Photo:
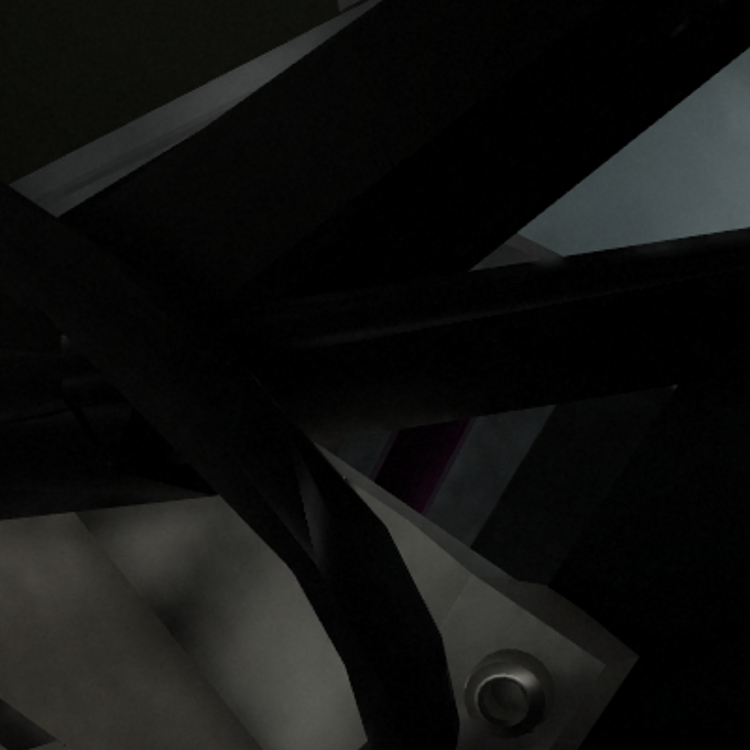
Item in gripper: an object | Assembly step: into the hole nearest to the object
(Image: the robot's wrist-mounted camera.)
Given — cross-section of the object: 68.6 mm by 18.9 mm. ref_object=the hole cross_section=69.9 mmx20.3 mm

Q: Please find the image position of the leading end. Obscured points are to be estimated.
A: (514, 499)
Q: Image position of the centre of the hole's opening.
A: (394, 506)
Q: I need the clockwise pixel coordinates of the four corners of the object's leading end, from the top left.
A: (589, 337), (626, 351), (452, 636), (401, 650)
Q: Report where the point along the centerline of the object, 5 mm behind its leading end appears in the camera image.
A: (535, 515)
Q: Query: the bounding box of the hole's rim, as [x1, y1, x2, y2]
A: [290, 353, 497, 647]
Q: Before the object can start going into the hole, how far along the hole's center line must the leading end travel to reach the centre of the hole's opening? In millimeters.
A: 31 mm
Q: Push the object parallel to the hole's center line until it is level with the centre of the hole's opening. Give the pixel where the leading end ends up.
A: (393, 411)
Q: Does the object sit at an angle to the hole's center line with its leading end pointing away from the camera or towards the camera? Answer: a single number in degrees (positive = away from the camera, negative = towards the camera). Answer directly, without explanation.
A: -4
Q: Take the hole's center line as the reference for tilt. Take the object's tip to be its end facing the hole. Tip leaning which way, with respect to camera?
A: Toward the camera.
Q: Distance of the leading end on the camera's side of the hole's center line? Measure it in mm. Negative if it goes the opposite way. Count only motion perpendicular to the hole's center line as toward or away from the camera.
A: 21
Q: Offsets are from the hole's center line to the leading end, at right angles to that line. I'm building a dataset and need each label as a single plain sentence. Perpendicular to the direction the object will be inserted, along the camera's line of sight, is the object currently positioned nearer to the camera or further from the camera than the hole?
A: It is positioned nearer to the camera.
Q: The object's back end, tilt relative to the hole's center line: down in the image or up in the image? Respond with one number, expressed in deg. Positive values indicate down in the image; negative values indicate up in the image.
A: 1
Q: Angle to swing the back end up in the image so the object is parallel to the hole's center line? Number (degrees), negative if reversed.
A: 1
